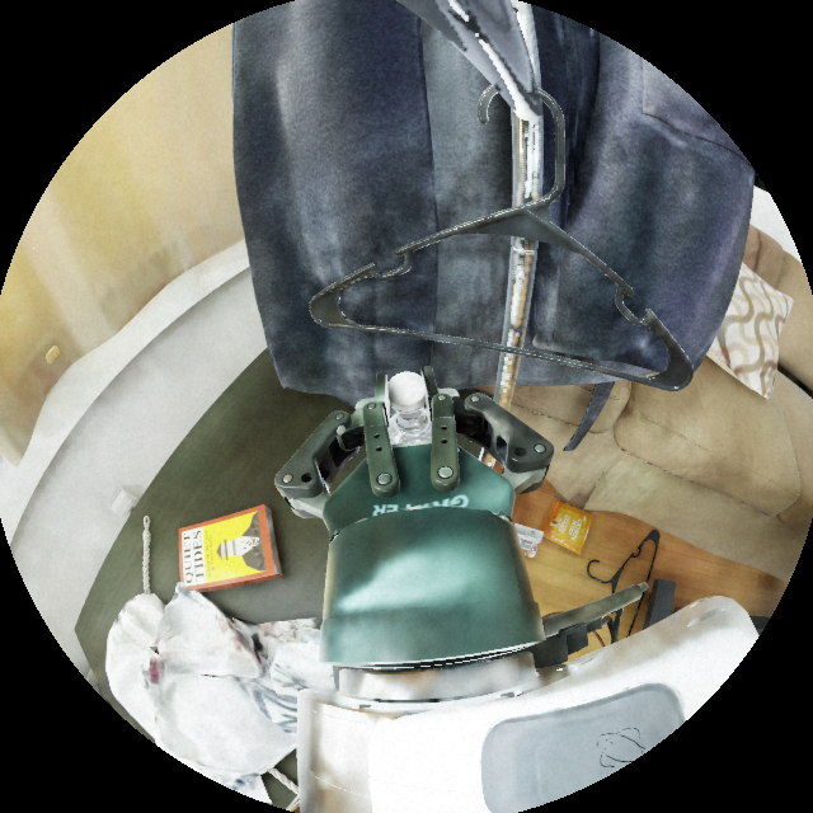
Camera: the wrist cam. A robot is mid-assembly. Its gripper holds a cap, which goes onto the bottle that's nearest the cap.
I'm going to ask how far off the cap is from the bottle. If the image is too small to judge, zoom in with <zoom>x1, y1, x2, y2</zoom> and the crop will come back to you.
<zoom>350, 350, 480, 480</zoom>
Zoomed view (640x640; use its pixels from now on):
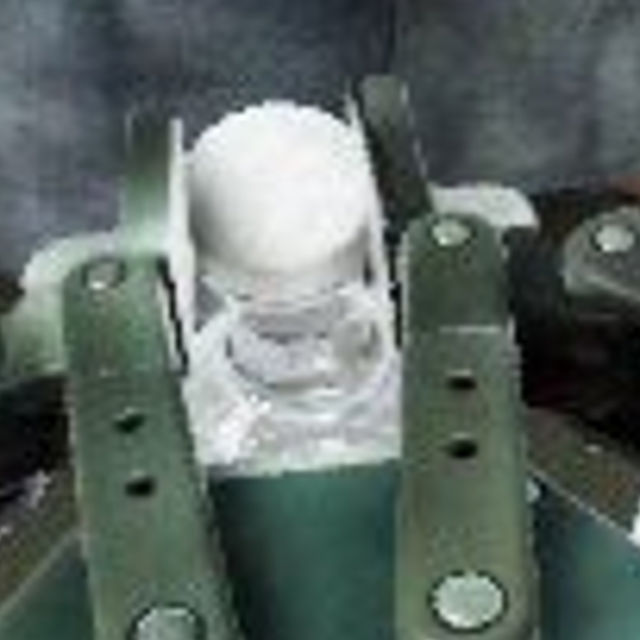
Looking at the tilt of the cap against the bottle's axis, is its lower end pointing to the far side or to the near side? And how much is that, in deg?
far side, 15°
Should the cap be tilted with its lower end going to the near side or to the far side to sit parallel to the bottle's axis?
near side
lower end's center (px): (282, 224)
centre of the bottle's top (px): (294, 295)
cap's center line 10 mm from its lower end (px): (276, 191)
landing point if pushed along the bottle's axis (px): (293, 296)
